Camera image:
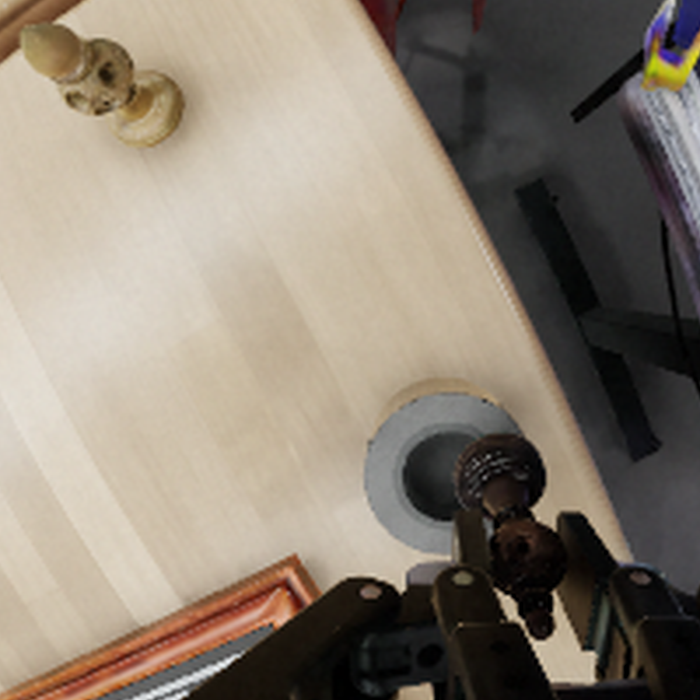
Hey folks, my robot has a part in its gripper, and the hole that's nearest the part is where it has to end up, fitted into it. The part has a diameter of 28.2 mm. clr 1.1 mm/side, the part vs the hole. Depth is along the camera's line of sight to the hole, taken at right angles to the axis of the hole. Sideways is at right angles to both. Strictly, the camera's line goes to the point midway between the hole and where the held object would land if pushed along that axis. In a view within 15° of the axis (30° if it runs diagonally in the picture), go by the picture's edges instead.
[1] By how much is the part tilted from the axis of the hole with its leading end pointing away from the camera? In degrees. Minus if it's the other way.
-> -16
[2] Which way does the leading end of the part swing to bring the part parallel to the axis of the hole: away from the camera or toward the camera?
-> Away
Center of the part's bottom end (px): (497, 469)
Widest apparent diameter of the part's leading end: 89 px
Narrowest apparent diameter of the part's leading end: 73 px
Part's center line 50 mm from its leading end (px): (528, 578)
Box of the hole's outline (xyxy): [402, 431, 496, 521]
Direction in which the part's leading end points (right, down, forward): [-0.05, -0.51, 0.86]
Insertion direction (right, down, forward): [-0.02, -0.25, 0.97]
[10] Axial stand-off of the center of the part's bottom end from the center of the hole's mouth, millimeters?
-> Can't tell exactly from this far: probably 1 to 22 mm. A closer look would help.
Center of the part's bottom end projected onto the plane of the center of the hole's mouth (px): (495, 464)
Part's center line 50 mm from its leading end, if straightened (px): (529, 529)
